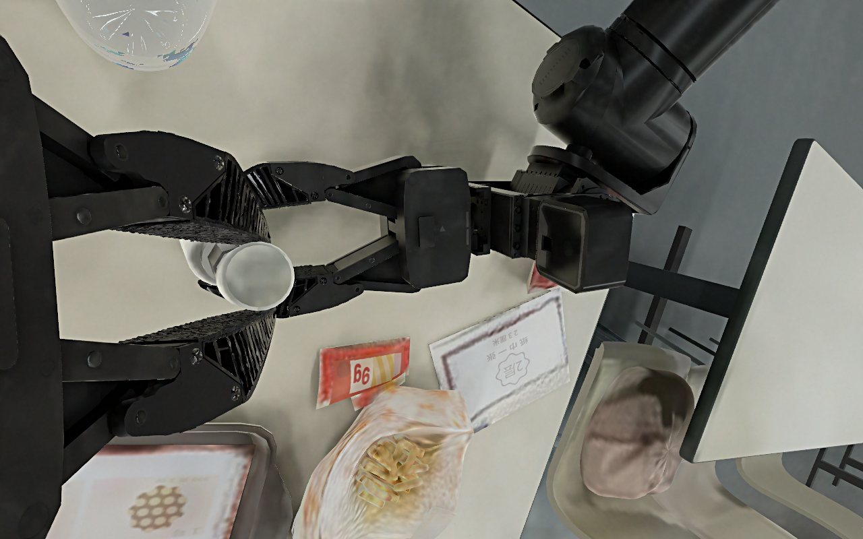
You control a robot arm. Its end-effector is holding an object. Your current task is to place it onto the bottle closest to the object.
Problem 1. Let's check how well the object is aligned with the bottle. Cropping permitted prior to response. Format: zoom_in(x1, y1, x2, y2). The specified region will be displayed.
zoom_in(200, 210, 310, 320)
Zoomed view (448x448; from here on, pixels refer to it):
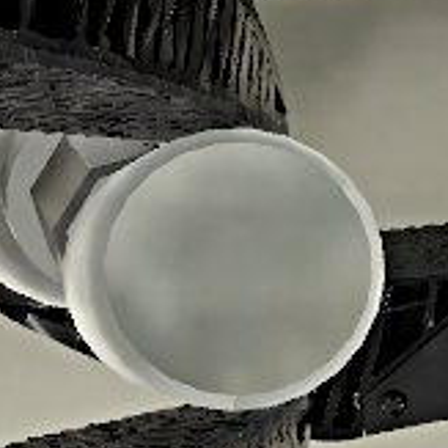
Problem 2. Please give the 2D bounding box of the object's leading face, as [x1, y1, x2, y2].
[62, 145, 332, 397]
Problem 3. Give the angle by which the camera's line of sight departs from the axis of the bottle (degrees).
16°
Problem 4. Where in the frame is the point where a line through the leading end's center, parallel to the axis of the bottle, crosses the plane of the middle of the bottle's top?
(153, 213)
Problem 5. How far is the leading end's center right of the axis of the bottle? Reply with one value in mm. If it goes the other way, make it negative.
0.4
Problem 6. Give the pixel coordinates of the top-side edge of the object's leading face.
(183, 146)
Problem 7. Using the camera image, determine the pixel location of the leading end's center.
(201, 271)
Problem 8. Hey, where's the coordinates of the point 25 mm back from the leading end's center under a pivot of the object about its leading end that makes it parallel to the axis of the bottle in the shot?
(252, 331)
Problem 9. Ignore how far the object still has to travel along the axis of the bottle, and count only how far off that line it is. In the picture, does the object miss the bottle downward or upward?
It misses upward in the picture.
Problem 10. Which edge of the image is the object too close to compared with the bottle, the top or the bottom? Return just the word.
top
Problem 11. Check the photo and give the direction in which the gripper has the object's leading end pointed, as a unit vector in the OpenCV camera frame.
[-0.50, 0.02, 0.87]
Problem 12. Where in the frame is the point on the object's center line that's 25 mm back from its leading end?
(240, 269)
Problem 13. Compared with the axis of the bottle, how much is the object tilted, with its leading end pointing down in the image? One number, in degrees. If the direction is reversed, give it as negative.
14
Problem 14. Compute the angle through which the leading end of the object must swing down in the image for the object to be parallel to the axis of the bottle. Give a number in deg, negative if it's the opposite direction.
-14
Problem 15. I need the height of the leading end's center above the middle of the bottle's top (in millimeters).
30.0 mm
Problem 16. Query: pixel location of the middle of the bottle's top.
(152, 237)
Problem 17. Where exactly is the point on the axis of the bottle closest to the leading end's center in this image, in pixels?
(200, 297)
